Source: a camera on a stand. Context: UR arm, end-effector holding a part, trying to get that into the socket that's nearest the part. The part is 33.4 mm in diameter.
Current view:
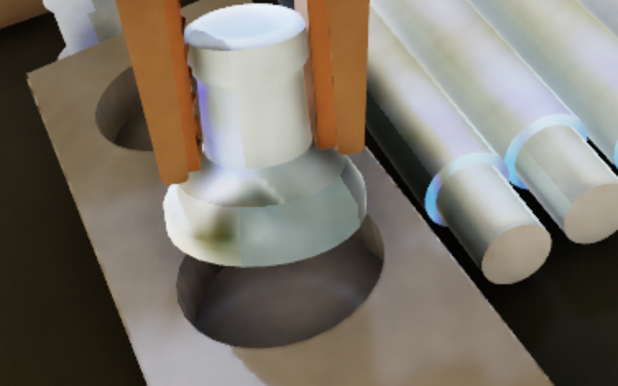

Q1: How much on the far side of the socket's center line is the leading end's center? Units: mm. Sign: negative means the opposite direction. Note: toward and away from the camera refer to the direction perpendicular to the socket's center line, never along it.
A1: 4.8
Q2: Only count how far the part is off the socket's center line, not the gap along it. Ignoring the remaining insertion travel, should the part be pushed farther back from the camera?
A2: No.
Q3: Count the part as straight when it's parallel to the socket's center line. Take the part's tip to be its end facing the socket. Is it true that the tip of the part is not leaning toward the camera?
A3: No
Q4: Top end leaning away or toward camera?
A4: away
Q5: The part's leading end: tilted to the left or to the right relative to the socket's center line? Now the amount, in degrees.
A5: Left, 10°
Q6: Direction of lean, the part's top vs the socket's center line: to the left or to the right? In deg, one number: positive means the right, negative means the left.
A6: 10
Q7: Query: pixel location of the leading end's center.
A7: [266, 213]
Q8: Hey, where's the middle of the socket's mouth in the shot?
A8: [278, 265]
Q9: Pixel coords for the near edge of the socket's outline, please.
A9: [304, 341]
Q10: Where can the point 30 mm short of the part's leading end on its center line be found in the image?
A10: [246, 45]
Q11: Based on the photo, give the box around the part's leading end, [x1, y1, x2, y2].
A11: [167, 168, 366, 266]
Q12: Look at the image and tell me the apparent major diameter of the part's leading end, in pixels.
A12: 200 px
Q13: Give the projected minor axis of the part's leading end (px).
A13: 96 px
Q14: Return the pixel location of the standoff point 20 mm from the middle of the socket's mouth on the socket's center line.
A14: [249, 178]
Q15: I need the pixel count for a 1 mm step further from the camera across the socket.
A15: 4.1
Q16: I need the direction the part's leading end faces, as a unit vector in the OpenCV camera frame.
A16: [0.11, 0.88, 0.47]
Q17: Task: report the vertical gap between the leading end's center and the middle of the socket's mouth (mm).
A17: 7.7 mm
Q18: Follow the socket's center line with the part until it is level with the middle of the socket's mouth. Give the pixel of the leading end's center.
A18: [276, 245]
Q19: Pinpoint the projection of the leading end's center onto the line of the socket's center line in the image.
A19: [267, 233]
